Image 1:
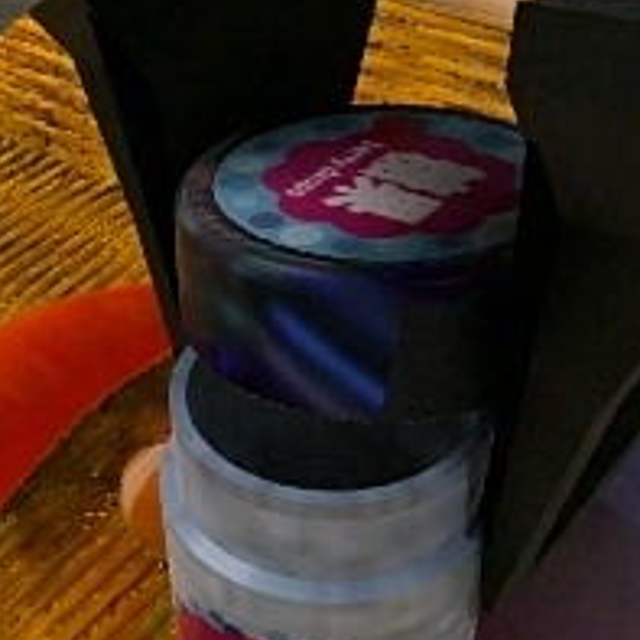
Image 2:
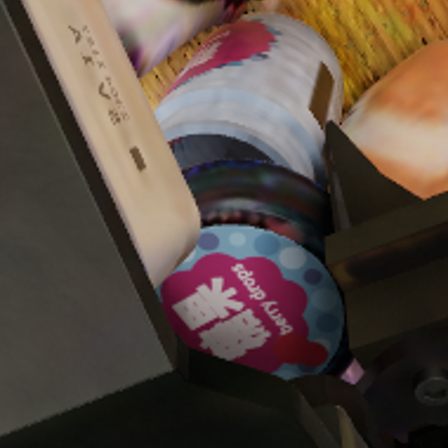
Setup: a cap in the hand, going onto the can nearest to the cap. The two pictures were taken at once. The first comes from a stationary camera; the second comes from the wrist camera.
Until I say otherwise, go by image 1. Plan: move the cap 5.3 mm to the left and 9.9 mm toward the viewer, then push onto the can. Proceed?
Not yet. Tilt the cap's tail end 6° toward the viewer, pivoting on its leading end. Then make that move, and slide it straight on.

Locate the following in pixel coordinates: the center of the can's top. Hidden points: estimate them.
(331, 387)

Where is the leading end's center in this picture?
(378, 309)

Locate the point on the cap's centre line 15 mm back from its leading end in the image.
(383, 196)

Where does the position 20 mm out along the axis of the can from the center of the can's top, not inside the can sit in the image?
(335, 247)

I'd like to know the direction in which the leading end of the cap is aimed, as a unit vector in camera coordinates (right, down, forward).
[0.05, 0.77, 0.63]

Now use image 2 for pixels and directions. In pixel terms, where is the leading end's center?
(241, 265)

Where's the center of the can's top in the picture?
(213, 213)

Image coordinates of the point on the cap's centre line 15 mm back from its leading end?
(236, 310)

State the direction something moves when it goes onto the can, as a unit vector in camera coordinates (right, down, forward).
[0.20, -0.35, 0.91]

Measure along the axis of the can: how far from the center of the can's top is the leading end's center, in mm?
4.6 mm

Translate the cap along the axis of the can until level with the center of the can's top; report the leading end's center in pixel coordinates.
(245, 253)

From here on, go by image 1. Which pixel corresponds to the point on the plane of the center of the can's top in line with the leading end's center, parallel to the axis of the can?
(376, 338)

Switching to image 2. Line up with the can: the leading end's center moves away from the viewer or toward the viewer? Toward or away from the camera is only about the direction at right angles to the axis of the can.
toward

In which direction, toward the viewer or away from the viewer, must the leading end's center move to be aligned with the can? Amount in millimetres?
toward, 6.3 mm
